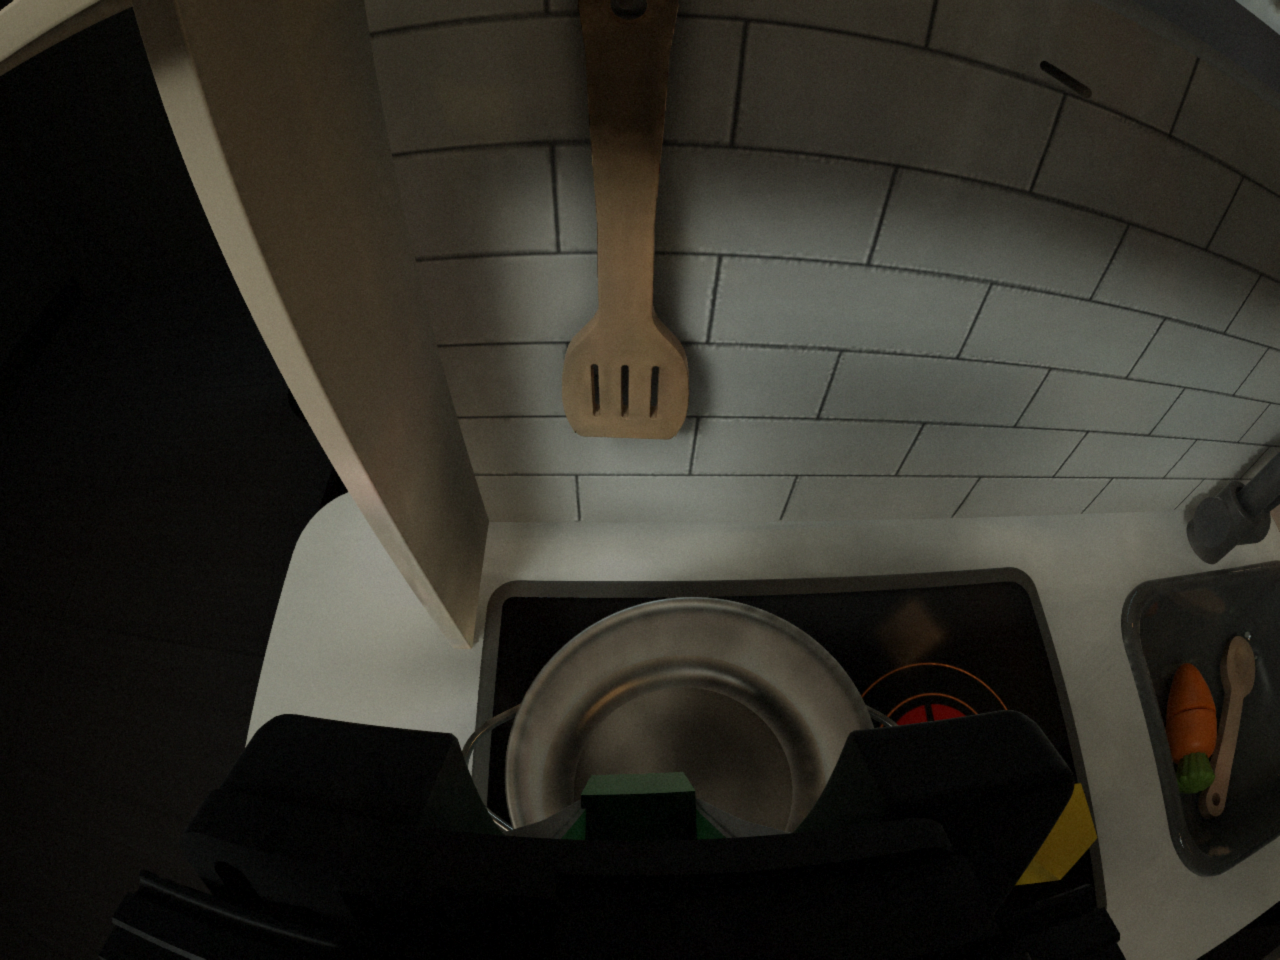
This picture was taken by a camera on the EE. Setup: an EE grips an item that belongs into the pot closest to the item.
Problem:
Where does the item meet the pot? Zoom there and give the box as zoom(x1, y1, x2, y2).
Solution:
zoom(270, 190, 1040, 960)
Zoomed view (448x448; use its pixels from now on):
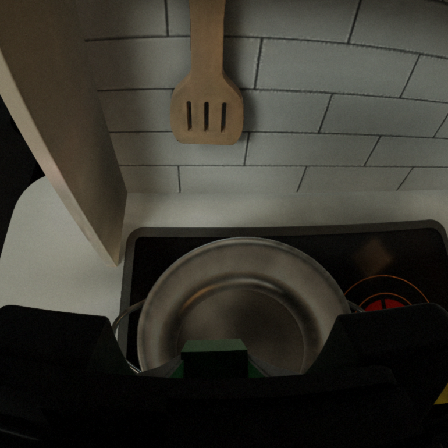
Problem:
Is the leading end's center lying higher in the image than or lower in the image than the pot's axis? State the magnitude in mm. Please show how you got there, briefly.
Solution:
Leading end at (215, 374), pot at (249, 336)
Gap along the axis ≈ 7.9 mm
Pushed straight in, it lands at (214, 375)
Its miss has a component of 39.3 px down in the image
Scale that way ≈ 1.79 px/mm
Offset = 39.3 / 1.79 = 22.0 mm
Answer: 22.0 mm lower
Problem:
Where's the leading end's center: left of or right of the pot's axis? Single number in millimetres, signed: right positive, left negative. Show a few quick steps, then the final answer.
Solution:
Leading end at (215, 374), pot at (249, 336)
Gap along the axis ≈ 7.9 mm
Pushed straight in, it lands at (214, 375)
Its miss has a component of 35.1 px left
Scale that way ≈ 1.89 px/mm
Offset = 35.1 / 1.89 = 18.6 mm
Answer: -18.6
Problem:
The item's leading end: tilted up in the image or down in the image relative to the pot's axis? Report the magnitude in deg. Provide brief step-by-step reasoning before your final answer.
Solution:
Leading end at (215, 374)
10 mm back along its center line: (215, 379)
If it were straight, that would be at (215, 373)
The difference has a component of 5.7 px down in the image
At about 1.99 px/mm, that's 5.7 / 1.99 = 2.9 mm
Its top leans asin(2.9 / 10) = 17° that way, so its leading end points up in the image
Answer: 17° up
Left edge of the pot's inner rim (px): (141, 333)
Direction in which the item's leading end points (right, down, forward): [-0.01, 0.34, 0.94]
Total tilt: 17°
